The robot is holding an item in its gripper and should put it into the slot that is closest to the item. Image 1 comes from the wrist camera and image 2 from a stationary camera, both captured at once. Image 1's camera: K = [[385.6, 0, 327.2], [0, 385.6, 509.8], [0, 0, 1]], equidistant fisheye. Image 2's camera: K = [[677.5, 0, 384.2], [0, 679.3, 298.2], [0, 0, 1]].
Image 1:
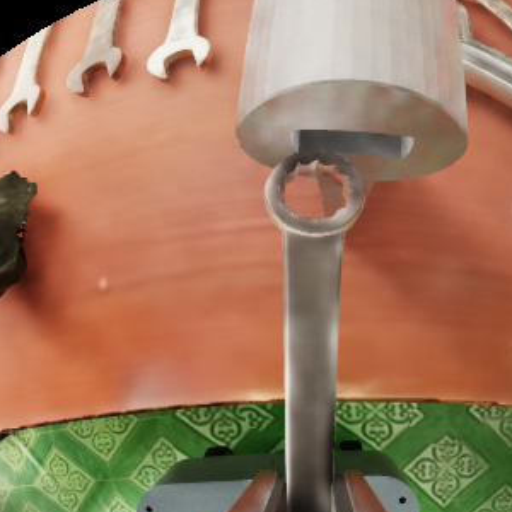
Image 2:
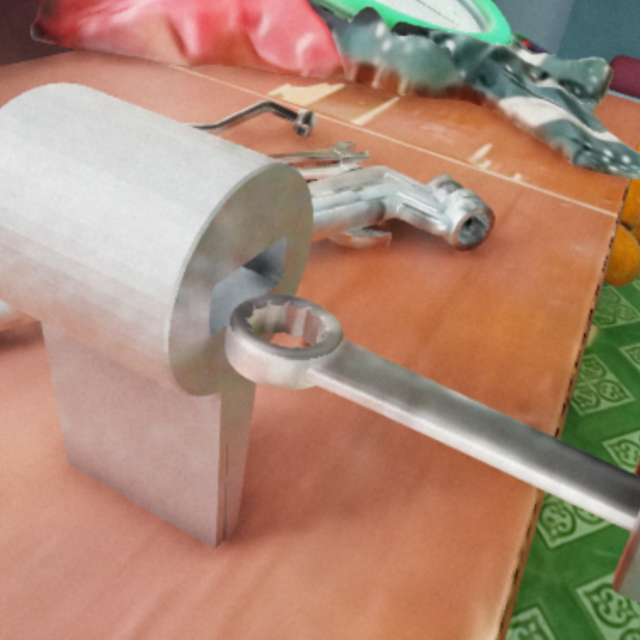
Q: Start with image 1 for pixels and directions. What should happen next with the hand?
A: Turn the item 5° anticlockwise, as seen from its back end. Move the item 7.0 mm to the right and 2.4 mm toward the viewer. Then guide it straight in.
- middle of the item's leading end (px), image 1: [315, 154]
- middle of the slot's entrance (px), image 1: [351, 143]
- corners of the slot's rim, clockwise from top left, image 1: [289, 129], [416, 137], [405, 159], [293, 152]
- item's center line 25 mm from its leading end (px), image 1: [312, 262]
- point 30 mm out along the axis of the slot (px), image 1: [347, 274]
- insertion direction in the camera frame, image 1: [0.03, -0.90, -0.43]
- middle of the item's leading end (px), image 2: [236, 317]
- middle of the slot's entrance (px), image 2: [250, 283]
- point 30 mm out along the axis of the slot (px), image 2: [397, 349]
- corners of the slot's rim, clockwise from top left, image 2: [210, 288], [287, 233], [282, 280], [208, 339]
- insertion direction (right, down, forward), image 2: [-0.89, -0.38, 0.26]
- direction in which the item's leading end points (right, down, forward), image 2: [-0.89, -0.38, 0.25]
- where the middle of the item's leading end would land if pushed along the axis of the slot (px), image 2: [226, 312]
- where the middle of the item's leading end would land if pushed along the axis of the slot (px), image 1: [316, 146]
